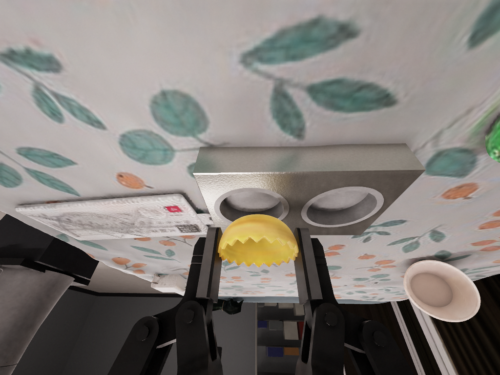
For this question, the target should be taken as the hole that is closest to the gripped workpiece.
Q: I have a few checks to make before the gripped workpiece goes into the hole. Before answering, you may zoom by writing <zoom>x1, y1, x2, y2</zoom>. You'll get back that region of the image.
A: <zoom>200, 100, 370, 270</zoom>
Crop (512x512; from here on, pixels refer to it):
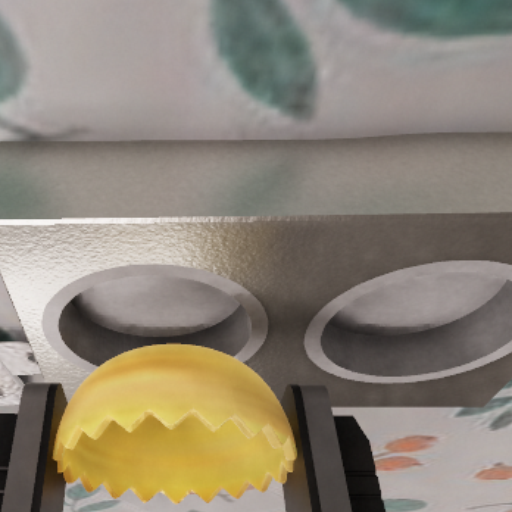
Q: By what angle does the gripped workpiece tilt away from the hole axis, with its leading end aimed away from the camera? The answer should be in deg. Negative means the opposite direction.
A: -0.7
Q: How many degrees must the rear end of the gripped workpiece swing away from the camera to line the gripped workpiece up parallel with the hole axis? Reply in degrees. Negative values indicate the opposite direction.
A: -0.7
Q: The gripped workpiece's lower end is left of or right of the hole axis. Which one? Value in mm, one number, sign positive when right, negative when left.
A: 4
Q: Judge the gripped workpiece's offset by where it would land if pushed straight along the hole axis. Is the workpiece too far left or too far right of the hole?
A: right
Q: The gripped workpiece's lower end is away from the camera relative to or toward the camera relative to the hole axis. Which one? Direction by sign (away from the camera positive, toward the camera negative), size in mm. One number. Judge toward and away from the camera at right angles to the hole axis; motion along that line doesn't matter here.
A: -9
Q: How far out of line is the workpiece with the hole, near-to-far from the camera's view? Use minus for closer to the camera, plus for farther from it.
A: -9 mm
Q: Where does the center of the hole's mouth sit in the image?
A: (154, 333)
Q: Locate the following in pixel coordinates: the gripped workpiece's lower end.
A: (173, 371)
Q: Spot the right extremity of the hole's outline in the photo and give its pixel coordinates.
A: (250, 333)
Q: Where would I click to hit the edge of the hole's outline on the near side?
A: (153, 275)
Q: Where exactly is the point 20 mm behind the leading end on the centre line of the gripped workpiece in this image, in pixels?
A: (174, 464)
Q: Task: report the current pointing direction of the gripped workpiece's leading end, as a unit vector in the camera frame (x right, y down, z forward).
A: [0.02, -0.79, 0.61]
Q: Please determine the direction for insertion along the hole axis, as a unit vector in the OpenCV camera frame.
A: [0.02, -0.79, 0.62]
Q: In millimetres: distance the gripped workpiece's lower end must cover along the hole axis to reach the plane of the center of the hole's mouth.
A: 15 mm
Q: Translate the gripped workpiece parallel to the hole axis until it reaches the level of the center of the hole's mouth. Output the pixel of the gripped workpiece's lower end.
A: (172, 313)
